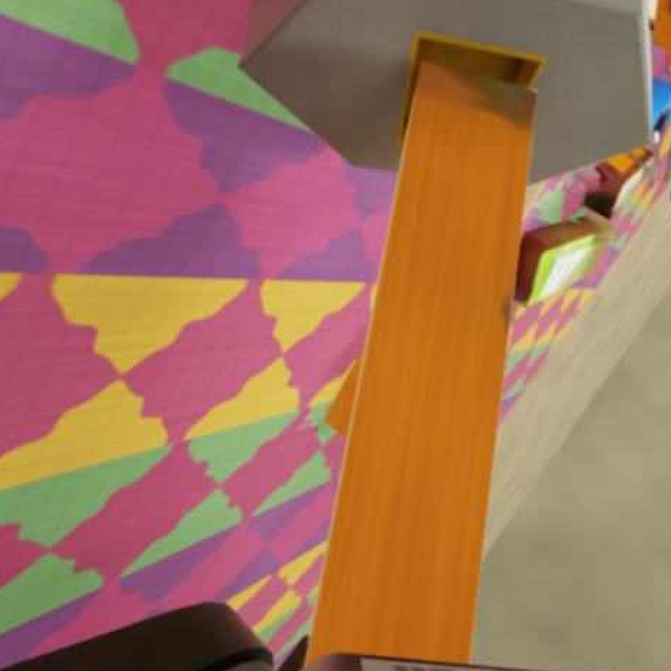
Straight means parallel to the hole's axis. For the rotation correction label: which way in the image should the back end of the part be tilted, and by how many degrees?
Right, 3.5°
